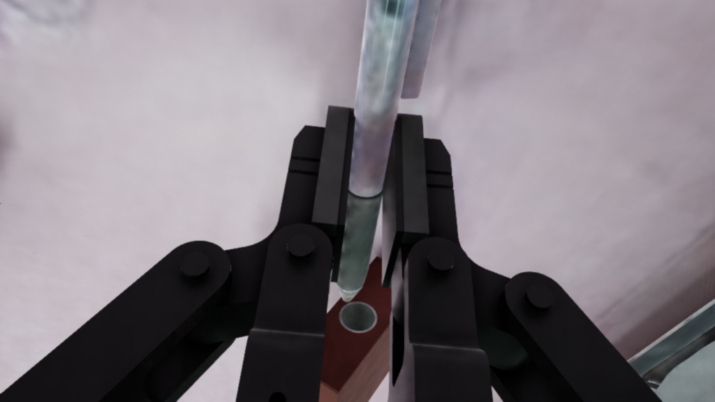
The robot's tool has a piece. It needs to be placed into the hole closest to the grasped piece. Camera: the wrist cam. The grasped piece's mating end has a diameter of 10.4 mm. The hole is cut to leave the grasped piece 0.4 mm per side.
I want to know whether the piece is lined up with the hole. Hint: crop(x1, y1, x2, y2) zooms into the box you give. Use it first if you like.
crop(260, 180, 440, 360)
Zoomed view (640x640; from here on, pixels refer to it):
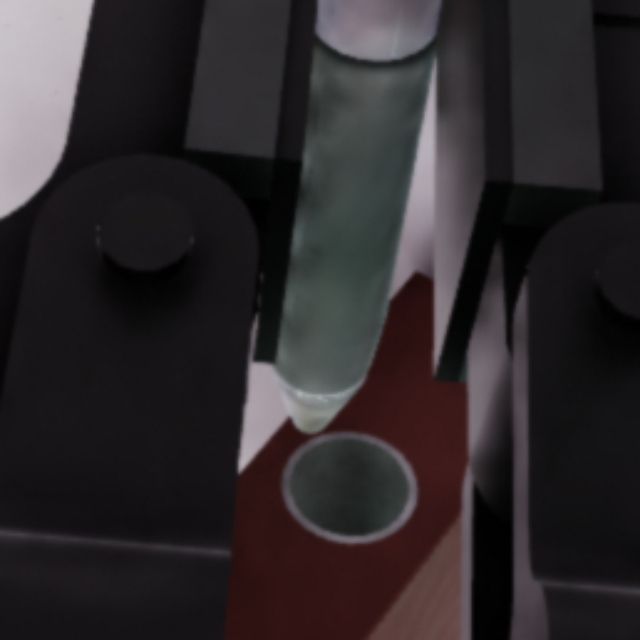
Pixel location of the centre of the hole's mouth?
(349, 486)
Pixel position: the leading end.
(309, 421)
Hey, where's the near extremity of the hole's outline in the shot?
(343, 535)
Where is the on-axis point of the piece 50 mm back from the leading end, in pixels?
(366, 45)
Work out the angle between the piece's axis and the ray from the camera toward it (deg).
34°
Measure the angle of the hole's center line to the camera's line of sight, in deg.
37°
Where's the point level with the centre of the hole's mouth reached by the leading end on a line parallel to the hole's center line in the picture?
(306, 444)
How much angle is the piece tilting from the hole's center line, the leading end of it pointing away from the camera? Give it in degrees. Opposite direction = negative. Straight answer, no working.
4
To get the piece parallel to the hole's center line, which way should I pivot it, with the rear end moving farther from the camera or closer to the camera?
farther
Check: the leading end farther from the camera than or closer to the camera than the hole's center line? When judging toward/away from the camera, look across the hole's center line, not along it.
farther
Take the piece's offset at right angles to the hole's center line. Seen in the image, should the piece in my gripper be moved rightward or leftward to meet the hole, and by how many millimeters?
Rightward, 4.5 mm
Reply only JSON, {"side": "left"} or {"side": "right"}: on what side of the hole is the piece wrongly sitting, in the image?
{"side": "left"}
